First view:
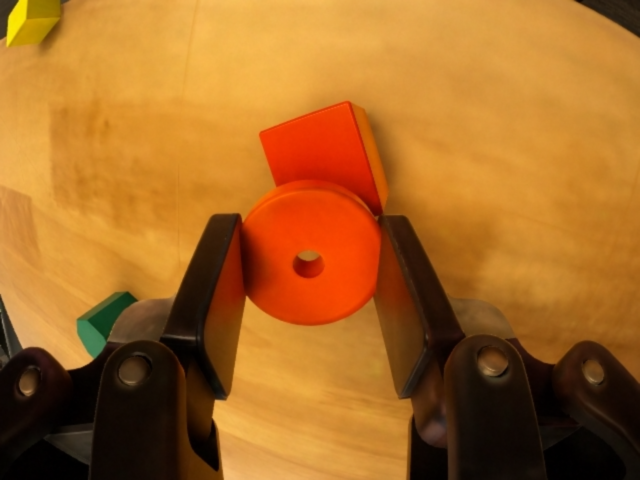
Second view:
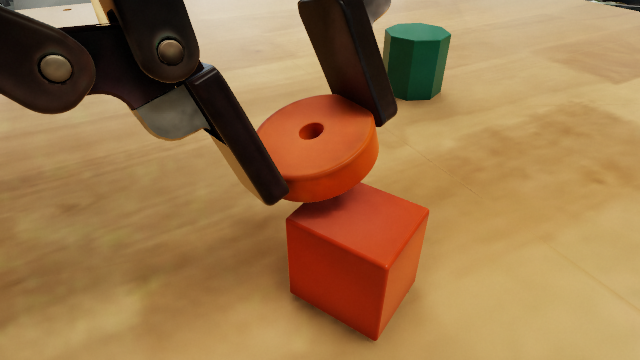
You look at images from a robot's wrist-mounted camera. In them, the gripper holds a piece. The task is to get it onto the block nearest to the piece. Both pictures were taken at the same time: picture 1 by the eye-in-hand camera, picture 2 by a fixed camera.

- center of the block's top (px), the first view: (318, 171)
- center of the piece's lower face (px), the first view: (310, 248)
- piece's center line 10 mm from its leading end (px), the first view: (310, 265)
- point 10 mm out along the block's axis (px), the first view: (308, 177)
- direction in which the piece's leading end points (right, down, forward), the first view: [-0.04, -0.38, 0.92]
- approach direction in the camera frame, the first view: [0.25, -0.35, 0.90]
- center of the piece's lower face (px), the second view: (318, 156)
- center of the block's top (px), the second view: (358, 212)
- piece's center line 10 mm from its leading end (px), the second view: (309, 131)
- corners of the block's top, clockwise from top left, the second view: (282, 218), (336, 170), (431, 206), (388, 268)
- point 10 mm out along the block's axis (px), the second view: (360, 184)
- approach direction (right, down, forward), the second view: [0.00, 0.81, 0.59]
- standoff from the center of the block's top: 9.5 mm
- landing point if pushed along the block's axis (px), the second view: (318, 182)
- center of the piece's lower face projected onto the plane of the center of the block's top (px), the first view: (319, 236)

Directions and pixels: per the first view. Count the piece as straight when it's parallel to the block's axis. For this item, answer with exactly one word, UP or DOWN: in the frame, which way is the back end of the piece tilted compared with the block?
DOWN

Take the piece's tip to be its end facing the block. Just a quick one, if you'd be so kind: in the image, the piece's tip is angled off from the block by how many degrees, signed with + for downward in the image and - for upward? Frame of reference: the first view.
-2°

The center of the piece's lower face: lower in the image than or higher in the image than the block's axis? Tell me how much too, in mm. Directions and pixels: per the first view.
18.7 mm lower

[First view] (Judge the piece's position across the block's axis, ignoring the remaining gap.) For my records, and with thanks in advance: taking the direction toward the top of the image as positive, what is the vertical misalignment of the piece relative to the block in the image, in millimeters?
-18.7 mm
